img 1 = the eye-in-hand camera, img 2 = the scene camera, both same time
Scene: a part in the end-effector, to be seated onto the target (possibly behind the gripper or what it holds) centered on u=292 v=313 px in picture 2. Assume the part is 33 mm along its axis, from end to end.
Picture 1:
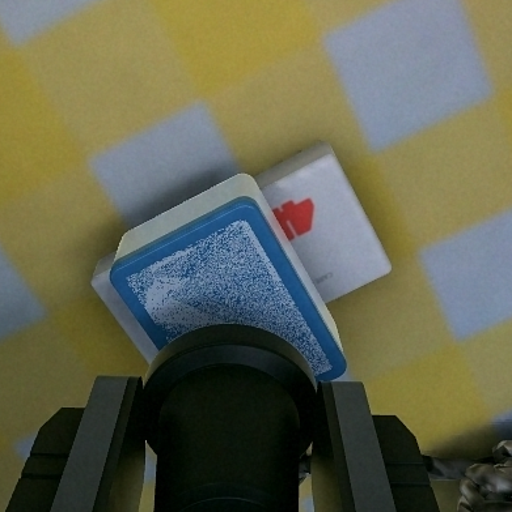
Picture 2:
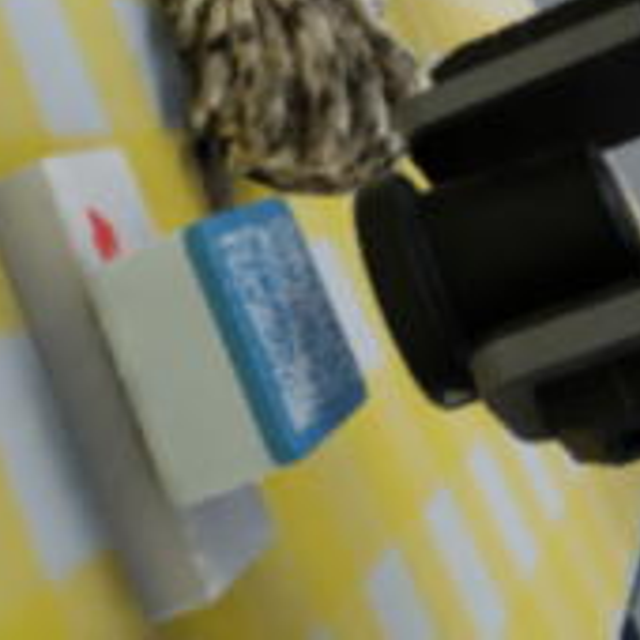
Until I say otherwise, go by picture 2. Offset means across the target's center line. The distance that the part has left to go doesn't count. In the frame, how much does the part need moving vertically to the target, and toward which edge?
3.4 mm, toward the top edge
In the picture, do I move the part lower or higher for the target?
Move it higher in the picture.
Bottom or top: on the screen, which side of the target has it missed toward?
bottom
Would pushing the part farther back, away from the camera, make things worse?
Yes
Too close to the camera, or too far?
Too far.
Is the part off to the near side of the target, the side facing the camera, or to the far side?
far
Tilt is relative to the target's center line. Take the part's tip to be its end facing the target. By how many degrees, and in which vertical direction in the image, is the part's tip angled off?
2° up
